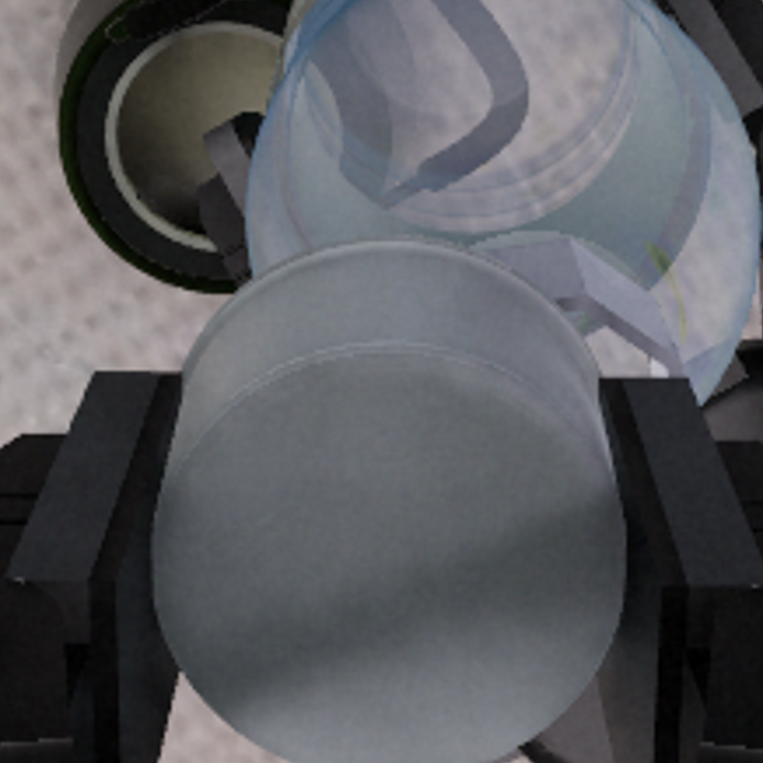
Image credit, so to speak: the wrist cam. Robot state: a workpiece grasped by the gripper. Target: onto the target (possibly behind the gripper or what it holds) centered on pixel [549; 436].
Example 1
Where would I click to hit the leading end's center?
[390, 445]

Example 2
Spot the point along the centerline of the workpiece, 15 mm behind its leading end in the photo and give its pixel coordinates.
[389, 532]

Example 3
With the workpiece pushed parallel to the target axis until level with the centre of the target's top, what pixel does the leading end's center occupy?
[390, 338]

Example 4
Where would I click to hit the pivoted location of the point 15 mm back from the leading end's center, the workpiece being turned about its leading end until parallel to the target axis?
[390, 530]

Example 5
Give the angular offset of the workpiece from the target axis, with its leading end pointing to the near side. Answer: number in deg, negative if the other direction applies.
1

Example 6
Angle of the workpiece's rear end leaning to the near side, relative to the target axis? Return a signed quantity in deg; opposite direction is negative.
-1

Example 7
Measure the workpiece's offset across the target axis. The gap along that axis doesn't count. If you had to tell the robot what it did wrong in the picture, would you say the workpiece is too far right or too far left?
I'd say it's too far left.

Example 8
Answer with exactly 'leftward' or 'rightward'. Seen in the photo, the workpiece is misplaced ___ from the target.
leftward

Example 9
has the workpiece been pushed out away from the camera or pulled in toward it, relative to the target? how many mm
pulled in toward the camera, 10.8 mm
